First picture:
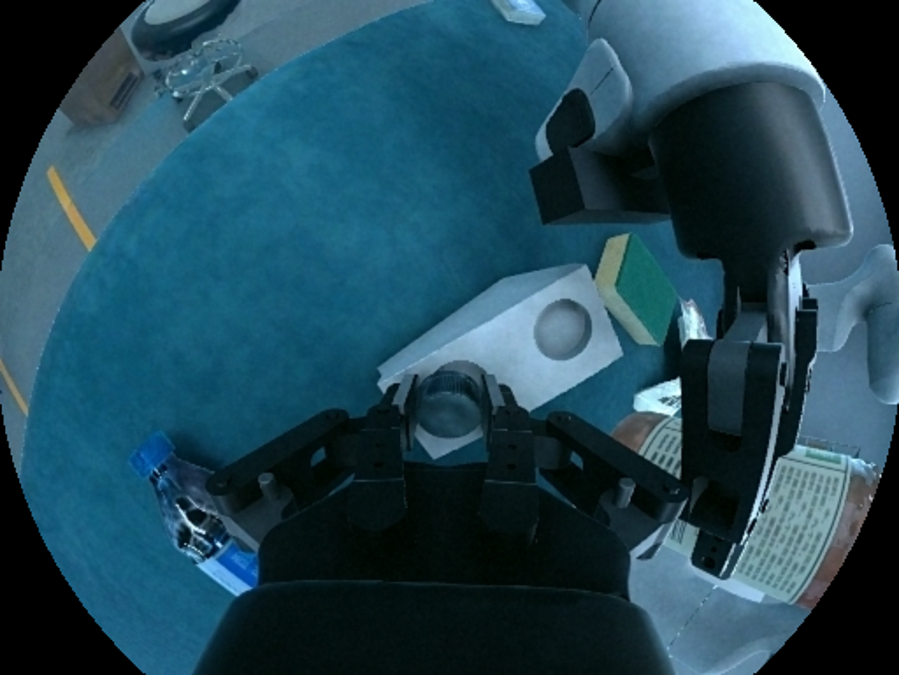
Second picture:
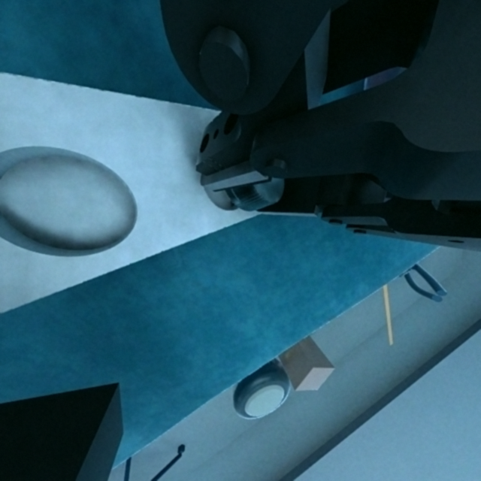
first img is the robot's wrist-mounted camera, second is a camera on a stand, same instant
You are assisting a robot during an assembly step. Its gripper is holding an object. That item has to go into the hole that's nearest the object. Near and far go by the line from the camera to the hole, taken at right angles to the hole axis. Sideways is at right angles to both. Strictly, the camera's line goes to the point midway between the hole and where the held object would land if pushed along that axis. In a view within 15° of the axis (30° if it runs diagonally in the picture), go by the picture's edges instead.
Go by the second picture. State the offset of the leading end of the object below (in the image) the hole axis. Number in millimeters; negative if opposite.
2.9
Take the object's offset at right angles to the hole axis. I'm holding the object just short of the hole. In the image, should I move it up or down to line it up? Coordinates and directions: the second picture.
up
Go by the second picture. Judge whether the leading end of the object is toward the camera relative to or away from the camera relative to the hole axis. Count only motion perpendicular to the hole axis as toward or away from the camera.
away
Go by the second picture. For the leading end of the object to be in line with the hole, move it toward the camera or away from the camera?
toward
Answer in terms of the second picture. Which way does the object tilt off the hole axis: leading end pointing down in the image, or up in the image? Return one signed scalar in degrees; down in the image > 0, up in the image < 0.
11
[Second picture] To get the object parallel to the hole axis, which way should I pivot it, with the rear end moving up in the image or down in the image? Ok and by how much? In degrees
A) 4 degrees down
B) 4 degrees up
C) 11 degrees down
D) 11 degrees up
C
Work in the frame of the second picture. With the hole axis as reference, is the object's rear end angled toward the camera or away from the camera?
away
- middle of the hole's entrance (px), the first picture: (460, 389)
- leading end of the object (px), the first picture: (449, 395)
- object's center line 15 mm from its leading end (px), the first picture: (448, 416)
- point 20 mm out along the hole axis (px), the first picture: (461, 408)
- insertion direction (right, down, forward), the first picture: [0.00, -0.26, 0.96]
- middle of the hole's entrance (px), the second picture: (229, 180)
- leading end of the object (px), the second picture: (244, 182)
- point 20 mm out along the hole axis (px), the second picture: (255, 173)
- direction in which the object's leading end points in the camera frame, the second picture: [-0.69, 0.09, 0.72]
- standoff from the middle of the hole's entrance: 6.3 mm
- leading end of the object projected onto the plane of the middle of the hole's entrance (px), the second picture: (237, 184)
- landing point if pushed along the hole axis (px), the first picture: (449, 390)
